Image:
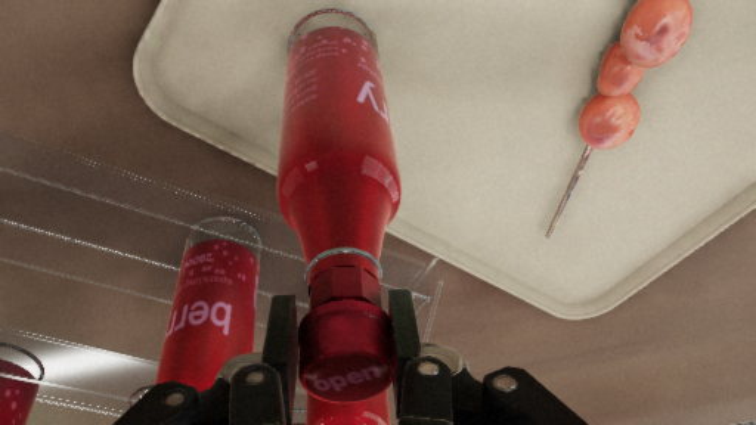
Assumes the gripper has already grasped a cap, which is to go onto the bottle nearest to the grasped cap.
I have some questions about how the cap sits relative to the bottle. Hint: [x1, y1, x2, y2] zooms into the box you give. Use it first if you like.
[250, 220, 400, 370]
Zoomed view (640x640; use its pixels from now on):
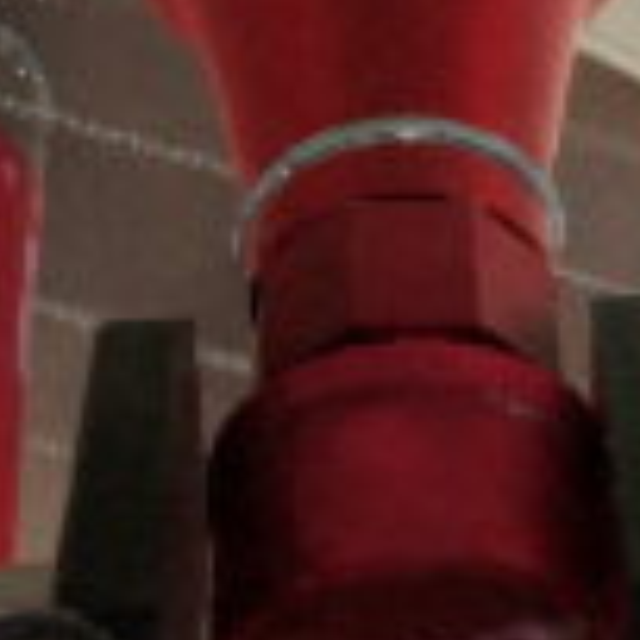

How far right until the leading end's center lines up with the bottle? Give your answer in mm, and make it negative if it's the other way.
0

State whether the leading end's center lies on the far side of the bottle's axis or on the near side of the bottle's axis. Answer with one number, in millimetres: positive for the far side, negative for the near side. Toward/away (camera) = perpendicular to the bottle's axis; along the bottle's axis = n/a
-2

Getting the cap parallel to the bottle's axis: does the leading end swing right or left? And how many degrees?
Left, 1°

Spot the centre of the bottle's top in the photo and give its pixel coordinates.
(408, 424)

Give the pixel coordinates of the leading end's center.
(409, 471)

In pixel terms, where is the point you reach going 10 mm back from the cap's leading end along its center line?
(413, 586)

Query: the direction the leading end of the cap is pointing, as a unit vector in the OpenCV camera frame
[-0.06, -0.67, 0.74]

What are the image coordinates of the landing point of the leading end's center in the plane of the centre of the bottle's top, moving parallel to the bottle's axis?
(406, 408)

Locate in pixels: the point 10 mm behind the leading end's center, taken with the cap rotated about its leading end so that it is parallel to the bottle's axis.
(415, 585)
